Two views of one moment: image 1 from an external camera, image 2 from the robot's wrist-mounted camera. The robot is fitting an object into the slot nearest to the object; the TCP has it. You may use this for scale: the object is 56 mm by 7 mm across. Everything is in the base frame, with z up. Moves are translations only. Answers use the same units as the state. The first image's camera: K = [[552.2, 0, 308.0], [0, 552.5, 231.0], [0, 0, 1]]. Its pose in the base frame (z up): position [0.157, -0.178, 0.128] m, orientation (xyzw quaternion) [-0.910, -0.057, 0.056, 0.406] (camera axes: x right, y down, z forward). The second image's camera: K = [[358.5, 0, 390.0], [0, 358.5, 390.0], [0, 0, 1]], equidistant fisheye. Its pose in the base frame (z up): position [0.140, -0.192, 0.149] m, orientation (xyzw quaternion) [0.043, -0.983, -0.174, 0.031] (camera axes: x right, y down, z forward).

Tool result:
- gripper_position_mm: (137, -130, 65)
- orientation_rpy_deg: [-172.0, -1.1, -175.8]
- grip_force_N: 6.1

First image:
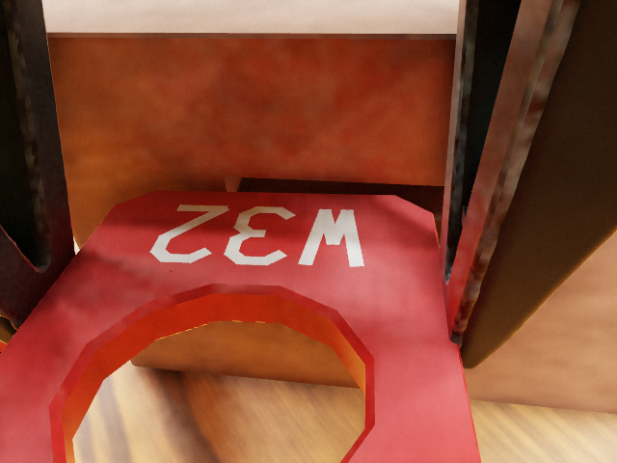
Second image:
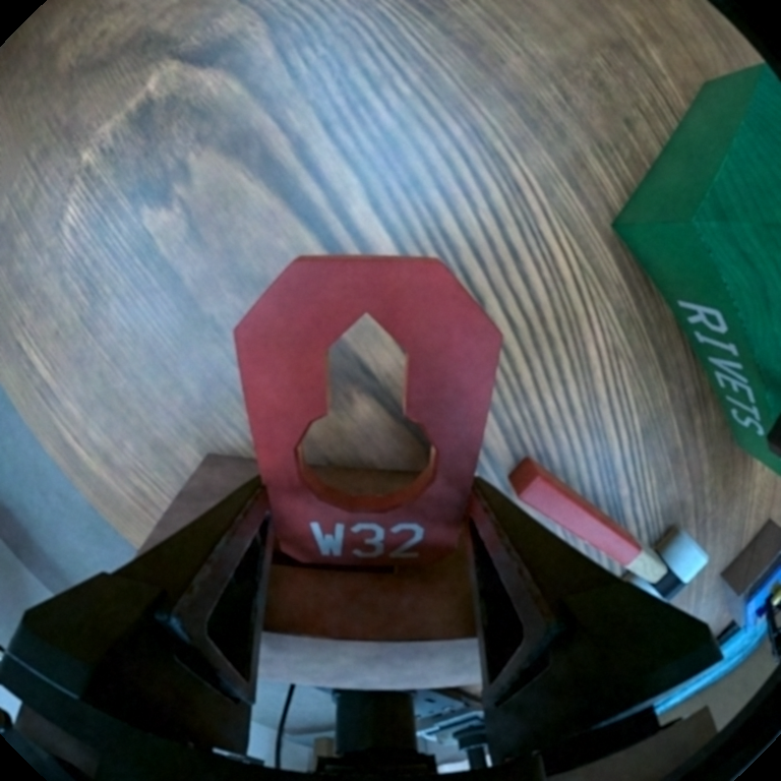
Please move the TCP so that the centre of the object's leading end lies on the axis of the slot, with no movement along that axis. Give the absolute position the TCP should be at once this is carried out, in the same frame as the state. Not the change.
(155, -130, 65)
